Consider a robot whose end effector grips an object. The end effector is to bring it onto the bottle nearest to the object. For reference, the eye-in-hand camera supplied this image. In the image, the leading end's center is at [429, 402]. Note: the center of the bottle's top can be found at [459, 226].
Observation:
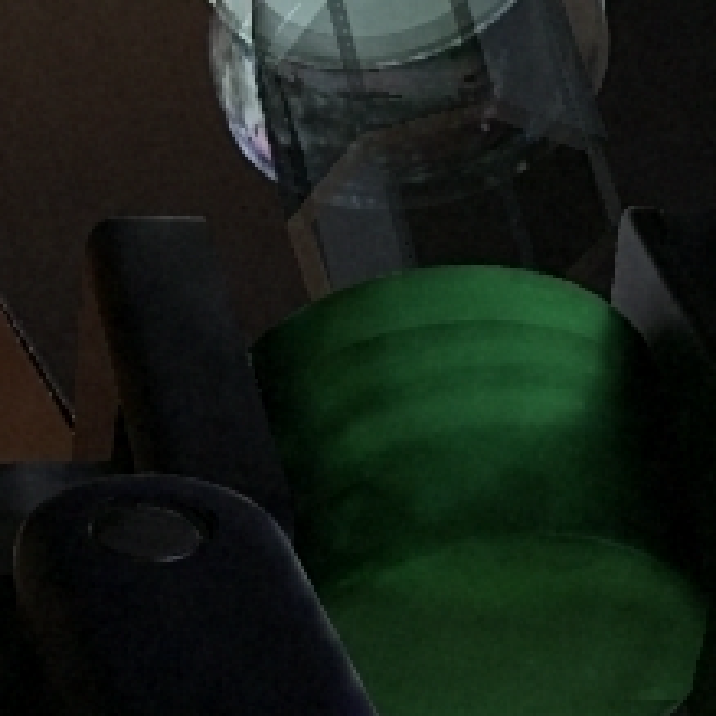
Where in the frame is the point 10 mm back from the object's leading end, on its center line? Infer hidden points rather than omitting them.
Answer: [458, 553]

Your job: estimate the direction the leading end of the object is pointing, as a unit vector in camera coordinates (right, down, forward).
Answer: [-0.04, -0.69, 0.72]

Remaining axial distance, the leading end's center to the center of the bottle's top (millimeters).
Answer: 14.9 mm

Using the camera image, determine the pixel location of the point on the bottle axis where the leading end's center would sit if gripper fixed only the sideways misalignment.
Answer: [511, 415]

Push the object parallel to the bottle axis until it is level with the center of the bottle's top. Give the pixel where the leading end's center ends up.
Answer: [382, 213]

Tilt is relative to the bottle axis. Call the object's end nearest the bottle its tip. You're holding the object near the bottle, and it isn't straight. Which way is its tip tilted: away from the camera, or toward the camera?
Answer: toward

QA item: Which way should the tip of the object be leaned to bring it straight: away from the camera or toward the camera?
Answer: The tip should be leaned 3° away from the camera.

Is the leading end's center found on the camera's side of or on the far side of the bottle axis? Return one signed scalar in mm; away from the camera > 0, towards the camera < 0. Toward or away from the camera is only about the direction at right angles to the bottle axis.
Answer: -2.7

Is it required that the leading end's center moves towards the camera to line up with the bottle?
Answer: No

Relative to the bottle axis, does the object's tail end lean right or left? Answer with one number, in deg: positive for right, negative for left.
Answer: -3

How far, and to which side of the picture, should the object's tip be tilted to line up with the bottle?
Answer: 3° to the left
